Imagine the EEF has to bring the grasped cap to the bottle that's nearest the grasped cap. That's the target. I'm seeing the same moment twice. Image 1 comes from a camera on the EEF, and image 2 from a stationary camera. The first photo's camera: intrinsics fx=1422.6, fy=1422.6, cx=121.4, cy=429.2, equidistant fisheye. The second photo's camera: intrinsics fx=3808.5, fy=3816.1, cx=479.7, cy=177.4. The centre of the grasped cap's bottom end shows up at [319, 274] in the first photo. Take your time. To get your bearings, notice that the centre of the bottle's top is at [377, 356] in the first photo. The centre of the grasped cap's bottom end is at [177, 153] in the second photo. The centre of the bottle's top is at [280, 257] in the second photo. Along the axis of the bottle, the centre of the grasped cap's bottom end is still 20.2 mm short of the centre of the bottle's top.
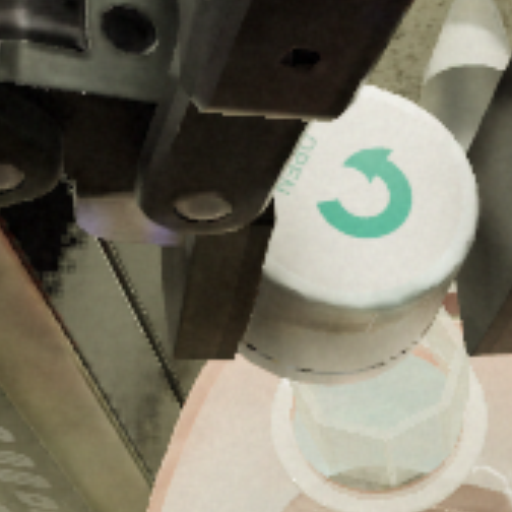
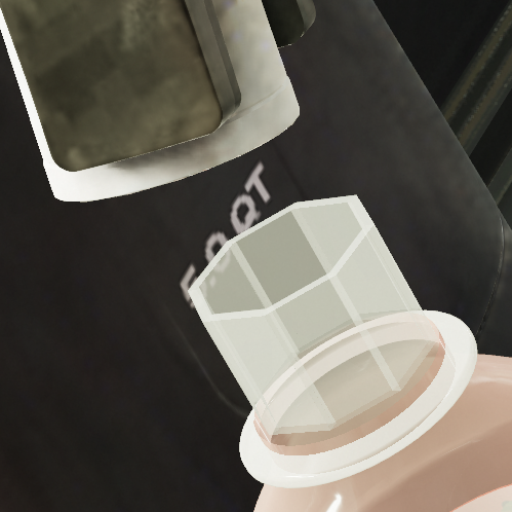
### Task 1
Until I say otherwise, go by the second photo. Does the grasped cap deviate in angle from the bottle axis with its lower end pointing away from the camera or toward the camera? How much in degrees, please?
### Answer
Toward, 11 degrees

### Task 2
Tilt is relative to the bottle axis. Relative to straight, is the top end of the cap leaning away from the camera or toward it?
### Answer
It leans 11 degrees away from the camera.

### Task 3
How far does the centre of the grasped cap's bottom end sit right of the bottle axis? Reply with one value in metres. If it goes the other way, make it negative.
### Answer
-0.004

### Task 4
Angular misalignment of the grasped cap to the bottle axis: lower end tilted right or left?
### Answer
Left

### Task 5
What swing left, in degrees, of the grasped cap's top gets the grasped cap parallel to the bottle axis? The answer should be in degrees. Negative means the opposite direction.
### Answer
11

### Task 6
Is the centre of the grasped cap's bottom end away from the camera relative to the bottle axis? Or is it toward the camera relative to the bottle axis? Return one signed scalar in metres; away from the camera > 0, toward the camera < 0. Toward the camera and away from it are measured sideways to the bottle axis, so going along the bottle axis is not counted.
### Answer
-0.004

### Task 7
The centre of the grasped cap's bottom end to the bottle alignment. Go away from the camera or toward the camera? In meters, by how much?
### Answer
Away, 0.004 m
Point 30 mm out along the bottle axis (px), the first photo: [358, 245]
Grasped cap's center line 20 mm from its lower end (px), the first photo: [345, 200]
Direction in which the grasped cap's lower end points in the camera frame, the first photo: [-0.02, 0.32, 0.95]
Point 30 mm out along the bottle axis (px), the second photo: [164, 54]
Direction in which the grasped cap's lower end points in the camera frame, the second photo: [0.30, 0.93, 0.23]
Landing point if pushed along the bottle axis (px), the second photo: [255, 288]
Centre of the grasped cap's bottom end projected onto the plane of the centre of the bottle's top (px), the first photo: [335, 345]

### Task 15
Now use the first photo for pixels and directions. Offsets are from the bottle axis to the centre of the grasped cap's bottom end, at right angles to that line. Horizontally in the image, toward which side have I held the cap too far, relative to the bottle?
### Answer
The left.

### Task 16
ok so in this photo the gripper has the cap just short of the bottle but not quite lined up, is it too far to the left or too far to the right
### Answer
too far to the left
